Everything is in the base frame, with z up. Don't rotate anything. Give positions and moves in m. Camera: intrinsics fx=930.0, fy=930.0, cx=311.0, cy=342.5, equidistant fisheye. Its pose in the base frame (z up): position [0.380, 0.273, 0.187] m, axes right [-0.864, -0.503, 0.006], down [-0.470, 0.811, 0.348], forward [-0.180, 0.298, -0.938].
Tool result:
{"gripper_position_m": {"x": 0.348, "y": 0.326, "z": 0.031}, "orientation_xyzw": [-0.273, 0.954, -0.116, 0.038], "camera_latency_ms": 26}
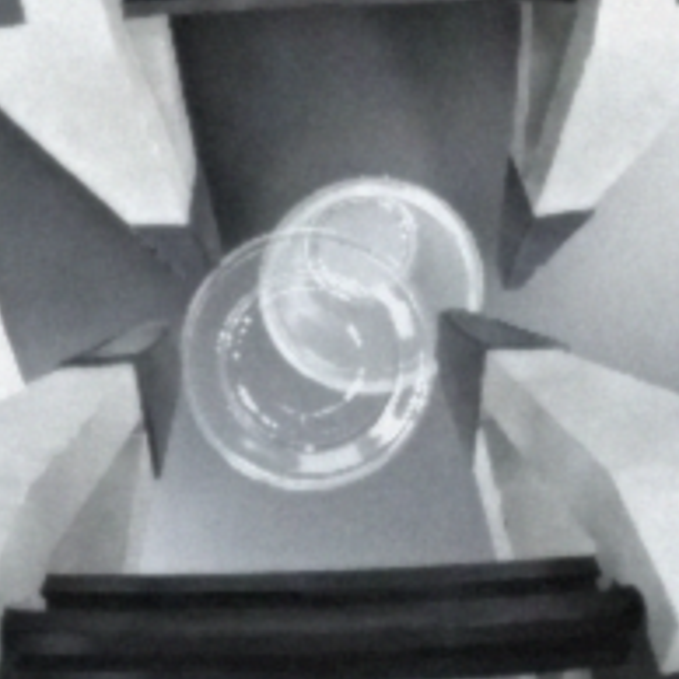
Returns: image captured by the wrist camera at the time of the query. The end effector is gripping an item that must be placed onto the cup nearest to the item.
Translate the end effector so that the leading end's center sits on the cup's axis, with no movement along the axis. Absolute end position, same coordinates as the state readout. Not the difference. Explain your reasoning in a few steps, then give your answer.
Now at {"x": 0.348, "y": 0.326, "z": 0.031}
Move by {"x": -0.006, "y": -0.014, "z": 0.000}
x: 0.348 - 0.006 = 0.342
y: 0.326 - 0.014 = 0.312
z: 0.031 + 0.000 = 0.031
Answer: {"x": 0.342, "y": 0.312, "z": 0.031}
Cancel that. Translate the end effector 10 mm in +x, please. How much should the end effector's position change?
{"x": 0.010, "y": 0.000, "z": 0.000}
